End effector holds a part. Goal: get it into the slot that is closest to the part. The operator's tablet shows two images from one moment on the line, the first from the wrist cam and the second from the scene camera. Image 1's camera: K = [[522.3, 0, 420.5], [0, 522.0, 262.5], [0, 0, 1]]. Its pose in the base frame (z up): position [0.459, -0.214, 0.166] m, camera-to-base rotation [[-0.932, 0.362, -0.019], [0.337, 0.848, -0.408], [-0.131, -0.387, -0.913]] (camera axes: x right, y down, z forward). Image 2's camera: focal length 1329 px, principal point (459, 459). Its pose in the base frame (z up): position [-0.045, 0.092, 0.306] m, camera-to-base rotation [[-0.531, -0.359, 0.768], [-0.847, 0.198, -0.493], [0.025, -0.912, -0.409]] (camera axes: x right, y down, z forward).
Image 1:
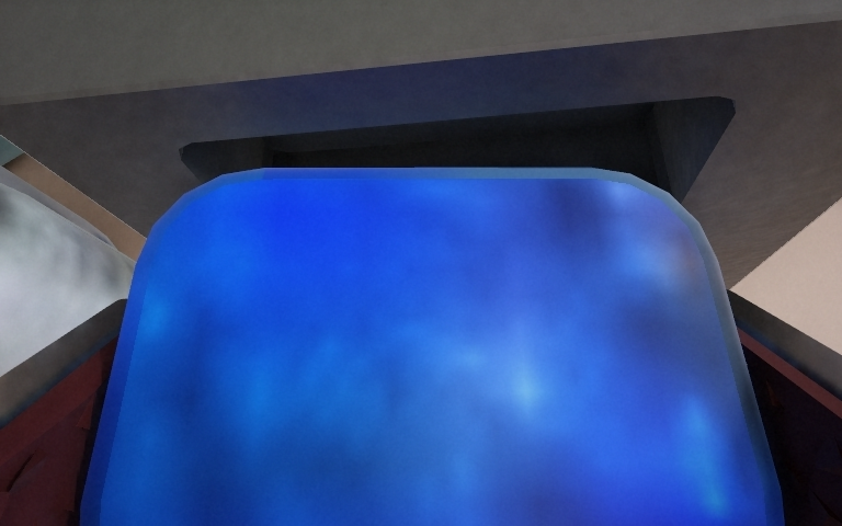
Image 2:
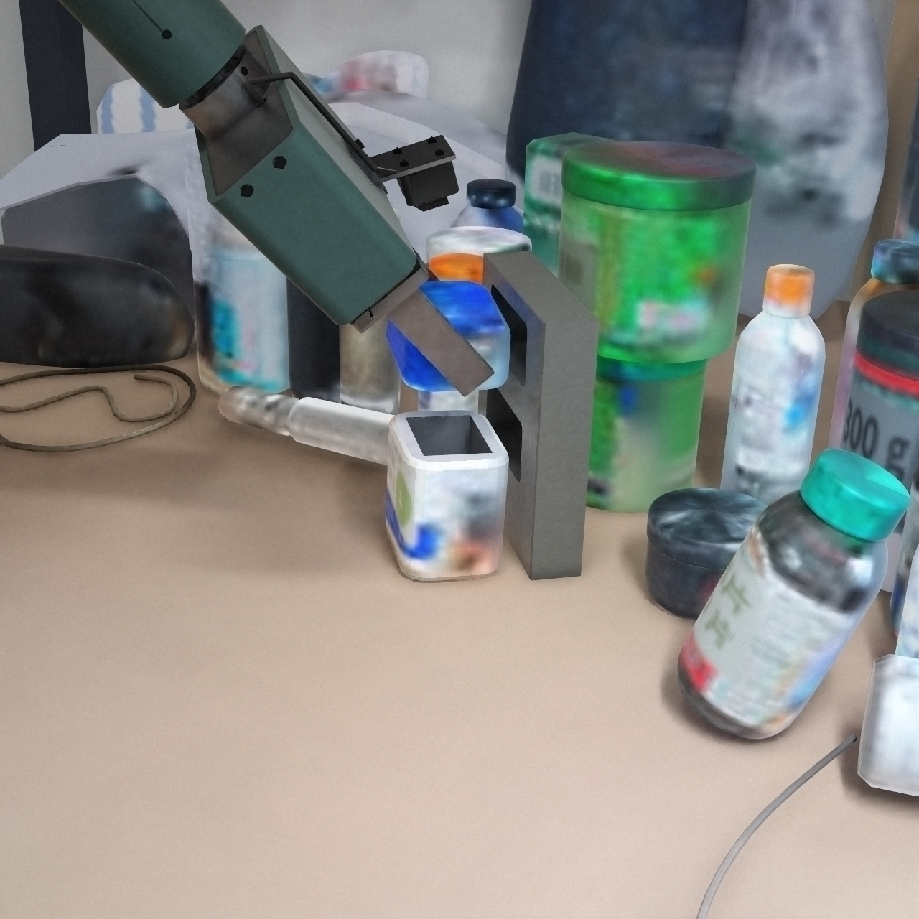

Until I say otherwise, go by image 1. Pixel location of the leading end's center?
(425, 211)
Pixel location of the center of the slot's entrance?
(449, 189)
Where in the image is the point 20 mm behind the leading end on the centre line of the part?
(428, 353)
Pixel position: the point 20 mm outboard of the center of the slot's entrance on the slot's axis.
(454, 326)
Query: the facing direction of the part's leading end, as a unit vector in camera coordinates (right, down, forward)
[-0.01, -0.93, 0.38]
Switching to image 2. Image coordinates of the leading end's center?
(498, 331)
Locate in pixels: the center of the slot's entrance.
(507, 333)
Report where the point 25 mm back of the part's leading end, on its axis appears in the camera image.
(447, 335)
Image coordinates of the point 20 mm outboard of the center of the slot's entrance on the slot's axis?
(466, 336)
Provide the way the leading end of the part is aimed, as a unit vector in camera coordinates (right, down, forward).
[0.97, -0.08, 0.21]
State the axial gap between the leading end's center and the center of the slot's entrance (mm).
3
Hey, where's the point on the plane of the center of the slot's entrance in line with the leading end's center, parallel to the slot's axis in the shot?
(505, 331)
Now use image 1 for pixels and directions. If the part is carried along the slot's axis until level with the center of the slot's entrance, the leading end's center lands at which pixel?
(424, 191)
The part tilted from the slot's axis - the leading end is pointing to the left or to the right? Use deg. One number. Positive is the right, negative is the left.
0
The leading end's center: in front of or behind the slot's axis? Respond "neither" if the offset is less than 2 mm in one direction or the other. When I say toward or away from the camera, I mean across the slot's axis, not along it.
neither
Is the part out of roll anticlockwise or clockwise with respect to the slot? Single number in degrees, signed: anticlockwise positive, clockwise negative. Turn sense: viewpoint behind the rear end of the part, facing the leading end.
-8
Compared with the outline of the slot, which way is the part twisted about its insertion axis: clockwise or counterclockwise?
It's twisted clockwise.
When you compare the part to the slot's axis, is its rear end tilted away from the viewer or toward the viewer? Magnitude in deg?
1° away
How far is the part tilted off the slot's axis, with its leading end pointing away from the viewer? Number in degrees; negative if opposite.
-1
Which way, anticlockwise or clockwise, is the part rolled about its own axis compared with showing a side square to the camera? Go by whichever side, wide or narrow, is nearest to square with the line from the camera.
Clockwise
